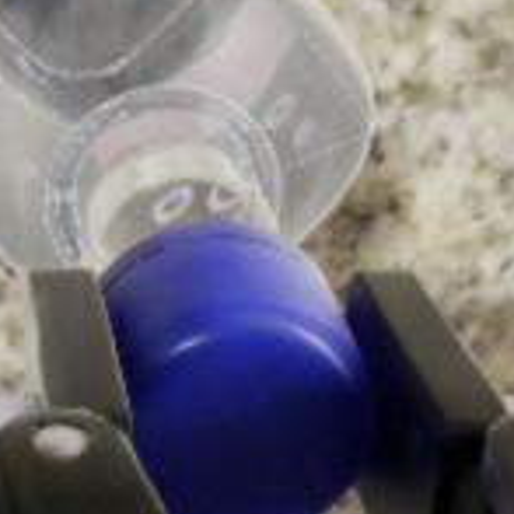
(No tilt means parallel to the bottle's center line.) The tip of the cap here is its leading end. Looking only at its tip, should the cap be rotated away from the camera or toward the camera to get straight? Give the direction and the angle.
Away from the camera, 3°
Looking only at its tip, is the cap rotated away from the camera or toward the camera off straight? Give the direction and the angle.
Toward the camera, 3°
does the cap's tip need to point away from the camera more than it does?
yes
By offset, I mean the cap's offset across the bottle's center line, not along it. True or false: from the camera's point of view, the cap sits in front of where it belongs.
False
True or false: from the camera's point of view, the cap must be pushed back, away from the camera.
False
